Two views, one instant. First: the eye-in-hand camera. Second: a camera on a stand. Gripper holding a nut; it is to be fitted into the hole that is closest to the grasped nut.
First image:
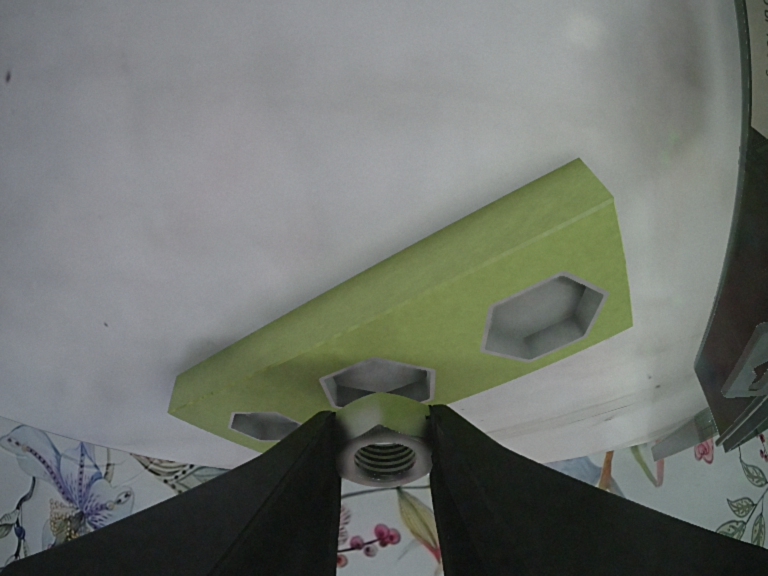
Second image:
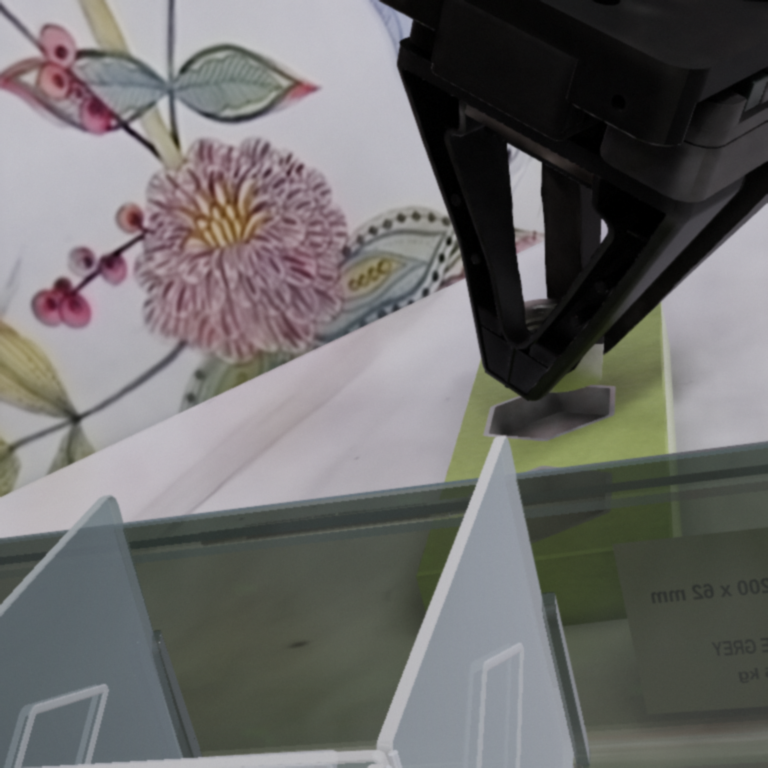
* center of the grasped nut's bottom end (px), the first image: (383, 424)
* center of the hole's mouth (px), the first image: (379, 390)
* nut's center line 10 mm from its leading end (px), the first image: (384, 457)
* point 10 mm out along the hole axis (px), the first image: (381, 424)
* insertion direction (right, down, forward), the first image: [-0.06, -0.73, 0.68]
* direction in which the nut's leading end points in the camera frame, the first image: [-0.03, -0.50, 0.87]
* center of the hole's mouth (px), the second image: (550, 410)
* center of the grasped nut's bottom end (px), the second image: (549, 367)
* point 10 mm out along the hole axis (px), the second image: (541, 371)
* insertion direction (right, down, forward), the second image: [0.24, 0.91, 0.33]
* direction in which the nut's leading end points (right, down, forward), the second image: [0.02, 0.86, 0.51]
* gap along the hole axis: 0.011 m
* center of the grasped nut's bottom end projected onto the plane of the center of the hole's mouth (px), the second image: (559, 412)
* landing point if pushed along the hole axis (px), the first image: (380, 385)
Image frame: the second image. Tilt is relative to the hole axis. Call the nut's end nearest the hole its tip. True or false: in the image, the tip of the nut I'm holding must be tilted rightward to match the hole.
True
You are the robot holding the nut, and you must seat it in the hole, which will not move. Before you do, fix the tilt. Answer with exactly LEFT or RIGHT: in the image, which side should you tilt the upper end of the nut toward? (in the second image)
LEFT
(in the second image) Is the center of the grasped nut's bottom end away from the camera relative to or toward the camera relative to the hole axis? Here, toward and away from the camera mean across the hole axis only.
toward
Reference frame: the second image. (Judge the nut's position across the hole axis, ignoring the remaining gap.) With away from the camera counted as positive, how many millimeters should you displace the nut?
2 mm
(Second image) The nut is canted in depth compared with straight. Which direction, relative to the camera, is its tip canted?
Away from the camera
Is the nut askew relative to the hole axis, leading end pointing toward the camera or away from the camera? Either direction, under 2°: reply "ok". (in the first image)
away
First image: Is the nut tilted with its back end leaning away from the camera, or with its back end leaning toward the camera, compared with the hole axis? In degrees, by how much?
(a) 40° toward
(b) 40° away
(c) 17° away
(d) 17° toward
d
